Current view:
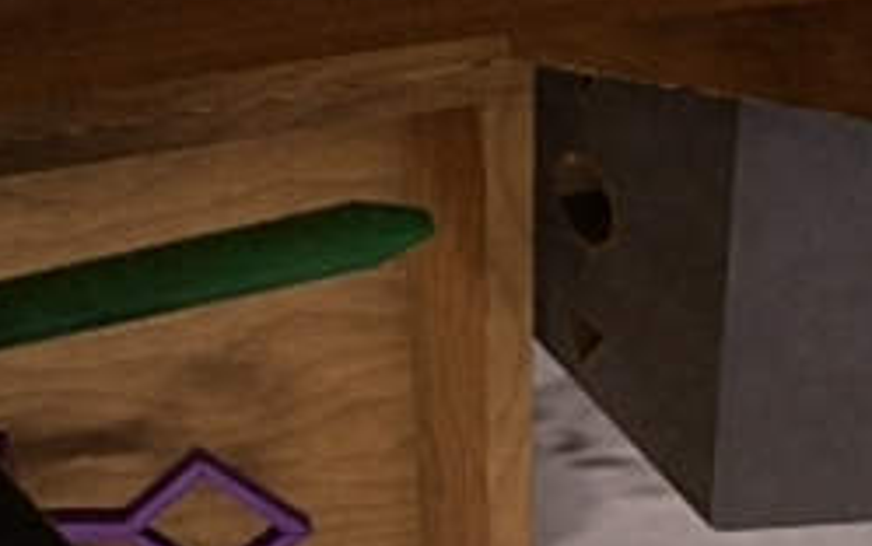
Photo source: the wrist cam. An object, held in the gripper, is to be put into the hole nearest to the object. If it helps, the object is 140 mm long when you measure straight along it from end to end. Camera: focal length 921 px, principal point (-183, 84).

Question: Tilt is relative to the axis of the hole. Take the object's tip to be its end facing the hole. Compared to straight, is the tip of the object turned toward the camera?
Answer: No
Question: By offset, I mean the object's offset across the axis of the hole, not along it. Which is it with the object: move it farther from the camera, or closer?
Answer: Move it farther from the camera, 4.8 mm.
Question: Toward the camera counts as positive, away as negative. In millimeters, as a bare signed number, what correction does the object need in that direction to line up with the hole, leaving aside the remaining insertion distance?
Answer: -4.8
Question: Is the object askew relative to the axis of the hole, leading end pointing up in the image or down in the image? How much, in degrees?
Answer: 5° up
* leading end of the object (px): (428, 221)
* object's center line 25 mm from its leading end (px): (229, 264)
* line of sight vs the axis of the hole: 65°
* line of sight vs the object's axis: 66°
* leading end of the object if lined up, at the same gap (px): (414, 223)
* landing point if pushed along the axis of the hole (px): (603, 197)
